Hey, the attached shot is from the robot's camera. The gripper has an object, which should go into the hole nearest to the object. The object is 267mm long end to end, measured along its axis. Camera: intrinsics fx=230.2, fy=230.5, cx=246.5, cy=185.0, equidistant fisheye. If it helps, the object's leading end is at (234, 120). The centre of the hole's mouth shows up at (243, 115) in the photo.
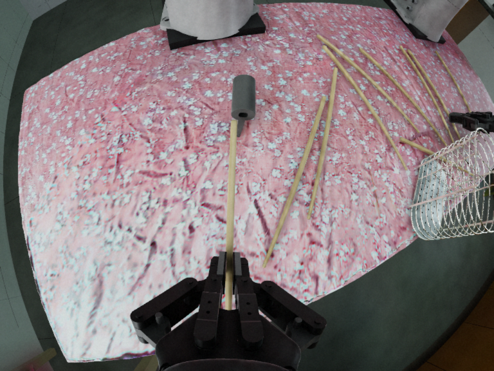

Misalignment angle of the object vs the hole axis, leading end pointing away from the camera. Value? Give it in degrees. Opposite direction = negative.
0
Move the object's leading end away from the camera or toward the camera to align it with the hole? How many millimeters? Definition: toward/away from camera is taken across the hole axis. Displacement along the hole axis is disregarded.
Unclear from this view: probably between 0.0 mm and 10.0 mm away. A closer look or another angle would help.
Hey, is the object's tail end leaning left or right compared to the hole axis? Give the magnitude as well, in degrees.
0 degrees
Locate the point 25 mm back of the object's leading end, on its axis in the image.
(233, 141)
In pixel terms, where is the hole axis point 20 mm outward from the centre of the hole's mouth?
(242, 131)
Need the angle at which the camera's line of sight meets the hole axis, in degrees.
60 degrees
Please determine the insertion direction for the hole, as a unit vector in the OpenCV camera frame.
[0.02, -0.98, 0.21]
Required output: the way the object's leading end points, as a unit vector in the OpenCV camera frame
[0.02, -0.98, 0.21]
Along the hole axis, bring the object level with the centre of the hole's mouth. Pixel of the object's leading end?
(234, 113)
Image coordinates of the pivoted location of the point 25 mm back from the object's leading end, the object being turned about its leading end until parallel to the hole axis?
(233, 141)
